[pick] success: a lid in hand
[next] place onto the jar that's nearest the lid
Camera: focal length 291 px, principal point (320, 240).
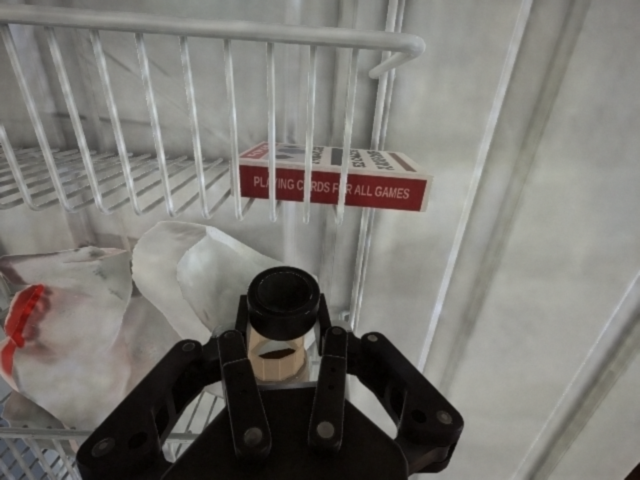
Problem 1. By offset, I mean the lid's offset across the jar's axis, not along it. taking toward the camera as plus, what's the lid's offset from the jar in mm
-10 mm
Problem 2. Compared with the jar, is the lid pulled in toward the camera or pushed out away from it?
Pushed out
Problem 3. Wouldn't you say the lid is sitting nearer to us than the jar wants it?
No
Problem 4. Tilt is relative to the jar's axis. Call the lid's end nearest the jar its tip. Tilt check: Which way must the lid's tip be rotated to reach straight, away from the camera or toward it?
The tip must be rotated 12.2° toward the camera.
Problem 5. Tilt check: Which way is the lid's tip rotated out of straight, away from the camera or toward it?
The tip is rotated 12.2° away from the camera.
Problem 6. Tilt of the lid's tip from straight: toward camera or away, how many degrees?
Away, 12.2°
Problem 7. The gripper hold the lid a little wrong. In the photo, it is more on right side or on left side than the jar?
Right side
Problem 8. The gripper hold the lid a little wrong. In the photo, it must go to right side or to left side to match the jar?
Left side
